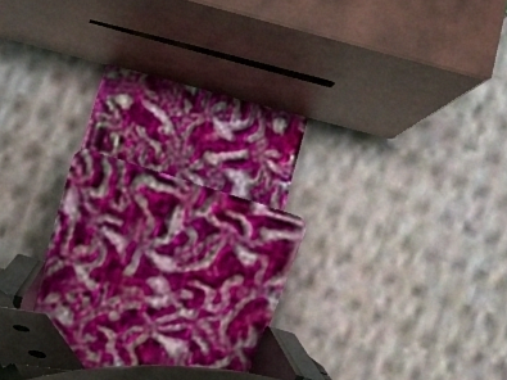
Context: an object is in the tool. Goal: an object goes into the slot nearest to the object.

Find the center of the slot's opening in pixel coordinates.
(212, 52)
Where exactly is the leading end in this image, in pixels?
(194, 182)
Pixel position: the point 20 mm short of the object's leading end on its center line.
(168, 263)
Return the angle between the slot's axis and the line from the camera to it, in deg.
69
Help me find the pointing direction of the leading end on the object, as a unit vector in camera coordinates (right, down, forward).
[0.30, -0.93, -0.22]
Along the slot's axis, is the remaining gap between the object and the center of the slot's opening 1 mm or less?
no
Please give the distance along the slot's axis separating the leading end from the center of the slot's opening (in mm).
31.2
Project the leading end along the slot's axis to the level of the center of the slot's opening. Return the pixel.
(224, 55)
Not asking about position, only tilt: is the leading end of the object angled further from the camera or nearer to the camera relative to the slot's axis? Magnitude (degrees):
17 degrees nearer
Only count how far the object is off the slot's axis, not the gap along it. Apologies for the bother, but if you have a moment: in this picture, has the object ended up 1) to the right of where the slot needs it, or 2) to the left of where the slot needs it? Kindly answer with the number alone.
1
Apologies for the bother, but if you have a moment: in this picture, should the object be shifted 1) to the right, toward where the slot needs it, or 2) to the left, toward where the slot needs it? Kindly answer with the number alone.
2
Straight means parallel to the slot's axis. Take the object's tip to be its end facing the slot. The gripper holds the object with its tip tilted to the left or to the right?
The tip is tilted to the right.
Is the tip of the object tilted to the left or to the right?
The tip is tilted to the right.
